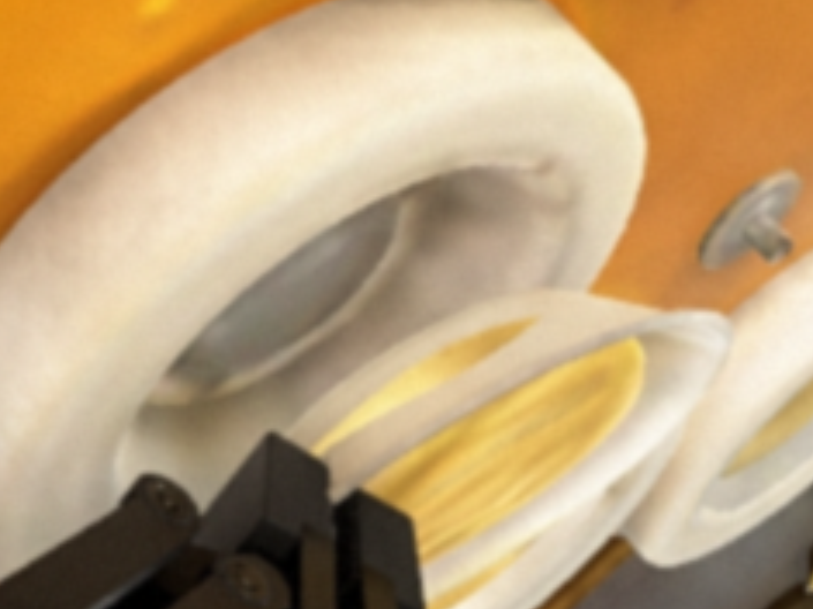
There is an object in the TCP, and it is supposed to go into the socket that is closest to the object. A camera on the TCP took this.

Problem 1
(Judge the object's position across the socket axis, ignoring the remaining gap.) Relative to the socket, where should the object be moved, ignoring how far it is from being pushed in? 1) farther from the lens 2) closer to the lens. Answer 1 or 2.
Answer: 1

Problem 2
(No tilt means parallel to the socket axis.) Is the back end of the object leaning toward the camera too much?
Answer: No

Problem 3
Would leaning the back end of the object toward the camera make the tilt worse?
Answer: No

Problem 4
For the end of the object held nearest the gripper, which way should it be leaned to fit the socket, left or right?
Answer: right

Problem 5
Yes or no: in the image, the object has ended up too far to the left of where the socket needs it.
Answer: No

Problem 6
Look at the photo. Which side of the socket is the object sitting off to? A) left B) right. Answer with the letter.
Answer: B

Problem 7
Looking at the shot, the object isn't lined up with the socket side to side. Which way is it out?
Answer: Right
